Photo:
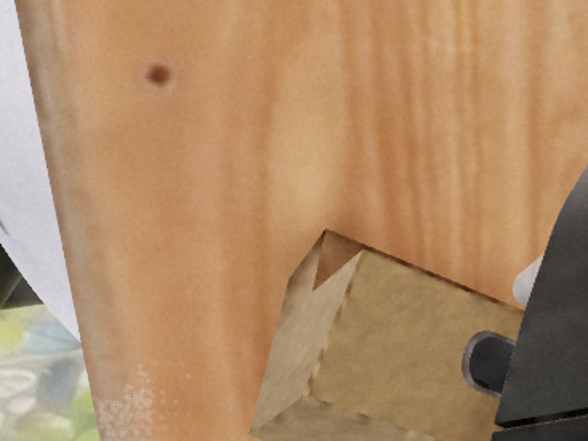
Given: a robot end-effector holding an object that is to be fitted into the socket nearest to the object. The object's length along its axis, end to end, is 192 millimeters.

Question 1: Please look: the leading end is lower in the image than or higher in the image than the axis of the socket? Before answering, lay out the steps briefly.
Leading end at (535, 294), socket at (506, 368)
Gap along the axis ≈ 16.0 mm
Pushed straight in, it lands at (487, 325)
Its miss has a component of 46.2 px toward the top of the picture
Scale that way ≈ 5.65 px/mm
Offset = 46.2 / 5.65 = 8.2 mm
=> higher

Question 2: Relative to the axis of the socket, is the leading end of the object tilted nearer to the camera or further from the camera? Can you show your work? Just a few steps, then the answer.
Leading end at (535, 294)
10 mm back along its center line: (572, 270)
If it were straight, that would be at (567, 272)
The difference has a component of 5.6 px further from the camera
At about 4.99 px/mm, that's 5.6 / 4.99 = 1.1 mm
Its back end leans asin(1.1 / 10) = 6° that way, so its leading end points nearer to the camera
=> nearer

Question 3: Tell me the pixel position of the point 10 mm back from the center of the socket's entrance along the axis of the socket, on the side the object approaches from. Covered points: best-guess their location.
(536, 350)

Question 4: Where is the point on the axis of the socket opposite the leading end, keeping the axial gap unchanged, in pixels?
(555, 338)

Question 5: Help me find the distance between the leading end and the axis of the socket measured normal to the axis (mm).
8.2
